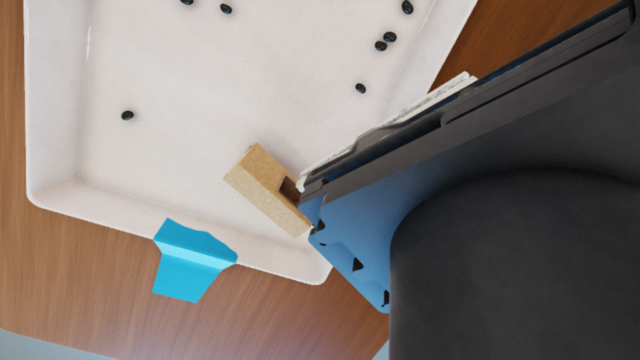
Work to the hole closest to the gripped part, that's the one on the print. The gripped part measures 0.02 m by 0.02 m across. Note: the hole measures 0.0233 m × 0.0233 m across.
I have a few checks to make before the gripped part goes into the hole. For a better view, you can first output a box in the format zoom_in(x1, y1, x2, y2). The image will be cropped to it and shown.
zoom_in(250, 140, 350, 240)
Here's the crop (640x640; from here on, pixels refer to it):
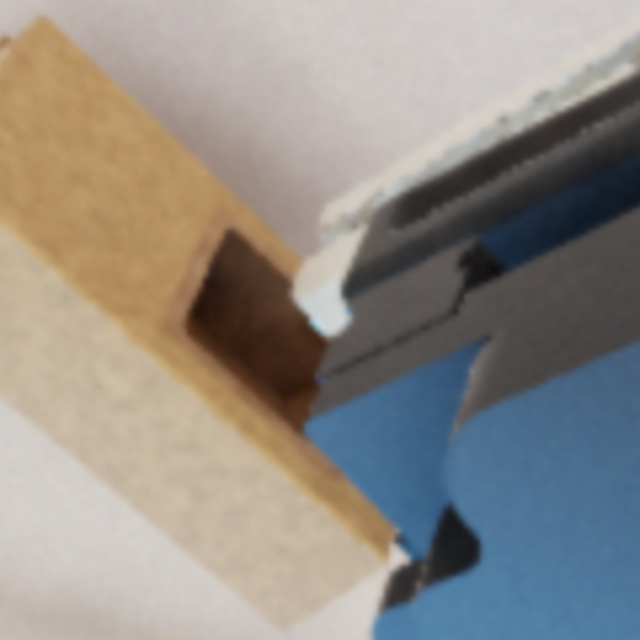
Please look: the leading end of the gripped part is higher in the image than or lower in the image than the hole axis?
Lower
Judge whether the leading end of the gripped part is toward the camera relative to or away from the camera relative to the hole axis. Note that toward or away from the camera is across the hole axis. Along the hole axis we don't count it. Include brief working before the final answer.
Leading end at [363, 307], hole at [277, 338]
Gap along the axis ≈ 10.0 mm
Pushed straight in, it lands at [304, 352]
Its miss has a component of 13.0 px away from the camera
Scale that way ≈ 4.41 px/mm
Offset = 13.0 / 4.41 = 2.9 mm
So: Away
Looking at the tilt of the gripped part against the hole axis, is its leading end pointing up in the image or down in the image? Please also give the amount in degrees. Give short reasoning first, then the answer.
Leading end at [363, 307]
10 mm back along its center line: [429, 269]
If it were straight, that would be at [425, 261]
The difference has a component of 9.2 px down in the image
At about 8.77 px/mm, that's 9.2 / 8.77 = 1.0 mm
Its back end leans asin(1.0 / 10) = 6° that way, so its leading end points up in the image
So: Up, 6 degrees
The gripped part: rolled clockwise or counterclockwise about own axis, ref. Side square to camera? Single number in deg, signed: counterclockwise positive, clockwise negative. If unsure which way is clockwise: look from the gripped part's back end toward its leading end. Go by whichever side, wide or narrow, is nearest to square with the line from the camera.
23
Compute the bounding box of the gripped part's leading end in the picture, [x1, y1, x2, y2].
[288, 201, 429, 419]
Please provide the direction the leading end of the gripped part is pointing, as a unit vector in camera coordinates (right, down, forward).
[-0.78, 0.45, 0.44]
